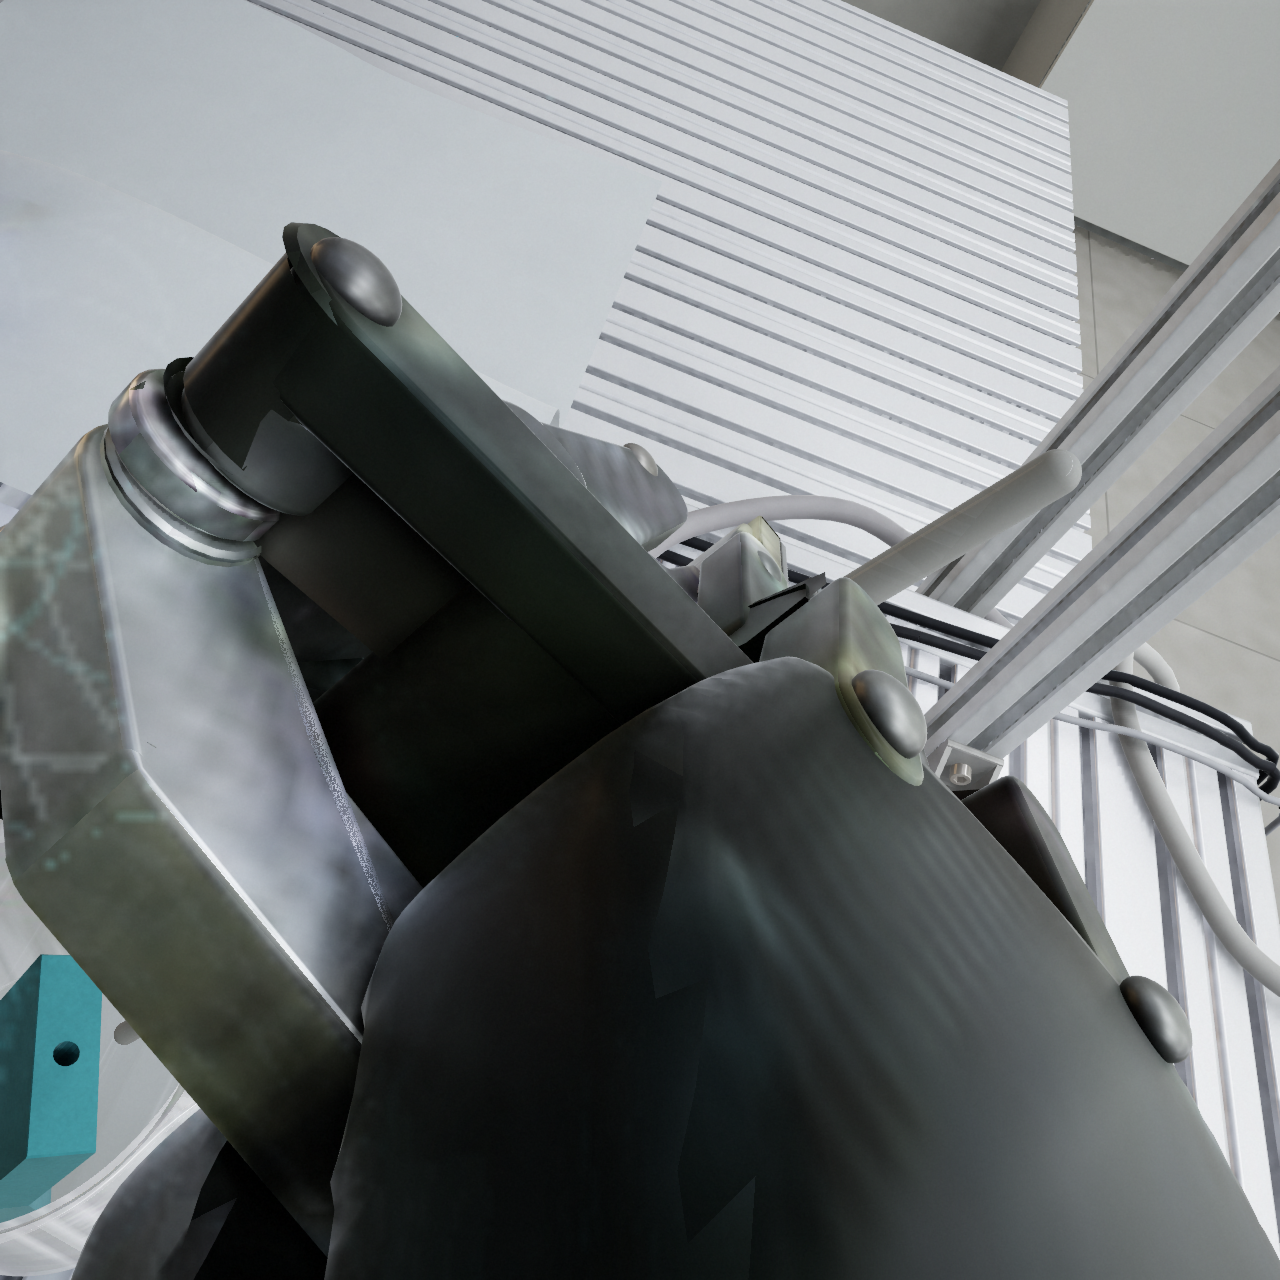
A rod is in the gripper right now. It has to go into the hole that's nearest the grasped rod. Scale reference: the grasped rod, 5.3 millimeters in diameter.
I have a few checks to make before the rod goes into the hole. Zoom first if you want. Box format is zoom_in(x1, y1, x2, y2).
zoom_in(30, 1000, 160, 1130)
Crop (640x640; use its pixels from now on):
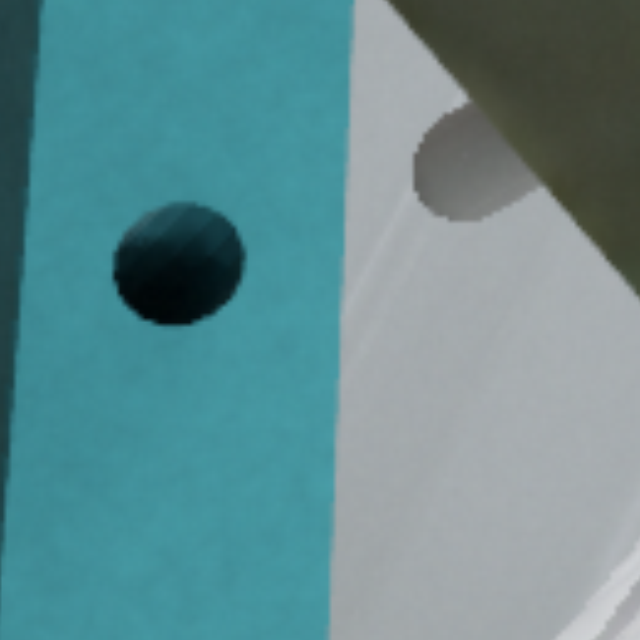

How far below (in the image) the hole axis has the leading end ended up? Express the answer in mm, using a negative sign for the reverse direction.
1.9

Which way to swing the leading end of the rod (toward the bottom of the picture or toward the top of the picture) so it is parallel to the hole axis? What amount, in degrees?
down, 4°
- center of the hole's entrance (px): [179, 264]
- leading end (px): [449, 177]
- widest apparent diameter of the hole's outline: 134 px
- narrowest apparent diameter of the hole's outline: 119 px
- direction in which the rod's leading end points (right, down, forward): [-0.70, 0.47, 0.54]
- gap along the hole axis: 22.8 mm
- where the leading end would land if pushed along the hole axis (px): [278, 333]
